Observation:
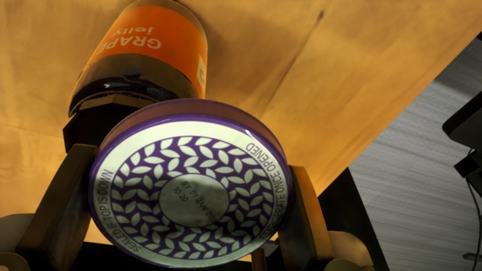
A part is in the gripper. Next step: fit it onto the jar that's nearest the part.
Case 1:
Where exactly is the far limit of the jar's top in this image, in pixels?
(124, 186)
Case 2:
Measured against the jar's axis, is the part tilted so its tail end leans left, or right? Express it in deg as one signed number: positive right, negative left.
-2
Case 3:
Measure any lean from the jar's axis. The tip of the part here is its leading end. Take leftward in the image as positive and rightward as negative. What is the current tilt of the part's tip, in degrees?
-2°
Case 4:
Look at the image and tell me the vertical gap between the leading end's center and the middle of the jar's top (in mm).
40.6
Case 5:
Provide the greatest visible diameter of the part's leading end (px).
194
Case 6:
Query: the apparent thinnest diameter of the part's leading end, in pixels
151
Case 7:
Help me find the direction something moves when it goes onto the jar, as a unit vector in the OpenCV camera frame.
[-0.06, -0.68, 0.73]
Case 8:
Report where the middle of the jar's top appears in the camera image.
(128, 151)
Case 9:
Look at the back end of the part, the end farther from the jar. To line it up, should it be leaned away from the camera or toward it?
Away
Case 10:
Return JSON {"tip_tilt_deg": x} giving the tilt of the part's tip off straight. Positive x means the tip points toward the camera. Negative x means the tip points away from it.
{"tip_tilt_deg": -13}
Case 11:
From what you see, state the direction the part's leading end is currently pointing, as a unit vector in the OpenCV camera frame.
[-0.11, -0.50, 0.86]
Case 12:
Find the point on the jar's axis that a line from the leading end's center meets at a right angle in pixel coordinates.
(105, 223)
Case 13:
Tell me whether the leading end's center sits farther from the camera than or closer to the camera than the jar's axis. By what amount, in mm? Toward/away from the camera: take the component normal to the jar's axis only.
33.1 mm closer
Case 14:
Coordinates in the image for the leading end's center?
(195, 185)
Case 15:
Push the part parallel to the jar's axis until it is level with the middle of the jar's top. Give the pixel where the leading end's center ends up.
(200, 114)
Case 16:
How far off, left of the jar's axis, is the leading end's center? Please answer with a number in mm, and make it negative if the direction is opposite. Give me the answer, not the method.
-29.2
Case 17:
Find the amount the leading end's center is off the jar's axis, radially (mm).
44.1
